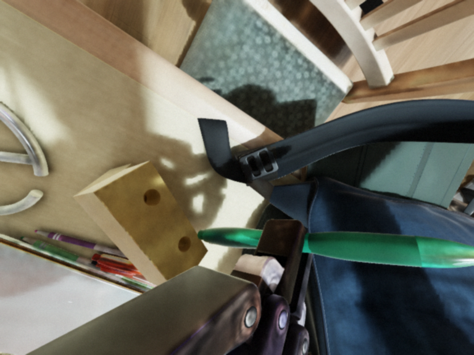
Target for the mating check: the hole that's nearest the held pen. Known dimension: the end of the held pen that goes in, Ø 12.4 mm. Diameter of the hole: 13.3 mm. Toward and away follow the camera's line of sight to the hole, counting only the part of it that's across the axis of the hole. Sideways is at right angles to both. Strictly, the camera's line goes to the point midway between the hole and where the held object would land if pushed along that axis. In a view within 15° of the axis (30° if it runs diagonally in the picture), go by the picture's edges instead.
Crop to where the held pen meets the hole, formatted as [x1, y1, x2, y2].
[160, 190, 260, 290]
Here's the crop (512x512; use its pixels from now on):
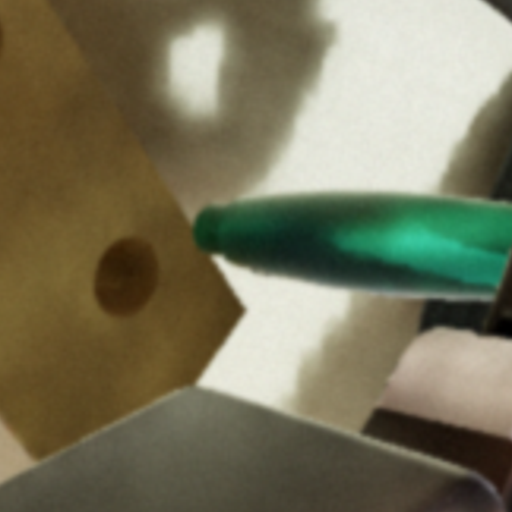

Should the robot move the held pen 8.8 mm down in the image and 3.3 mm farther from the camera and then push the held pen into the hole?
Not yet. Tilt the held pen's tail end 3° farther from the camera, pivoting on its leading end. Then make that move, and slide it straight in.

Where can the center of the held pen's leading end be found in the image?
(208,228)

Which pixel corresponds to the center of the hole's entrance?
(127,276)

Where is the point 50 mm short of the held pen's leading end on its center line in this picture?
(469,247)

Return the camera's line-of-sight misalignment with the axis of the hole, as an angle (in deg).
39°

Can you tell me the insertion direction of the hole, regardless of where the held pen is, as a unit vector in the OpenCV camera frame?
[-0.81, 0.13, 0.58]

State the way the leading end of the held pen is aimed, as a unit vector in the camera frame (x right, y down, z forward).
[-0.77, 0.15, 0.62]

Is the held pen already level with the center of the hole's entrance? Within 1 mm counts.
No

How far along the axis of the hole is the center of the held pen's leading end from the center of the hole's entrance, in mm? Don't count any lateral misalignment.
21.3 mm

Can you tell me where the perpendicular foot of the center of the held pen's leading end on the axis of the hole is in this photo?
(214,289)

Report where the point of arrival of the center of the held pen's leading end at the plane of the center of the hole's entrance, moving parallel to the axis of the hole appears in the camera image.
(122,221)
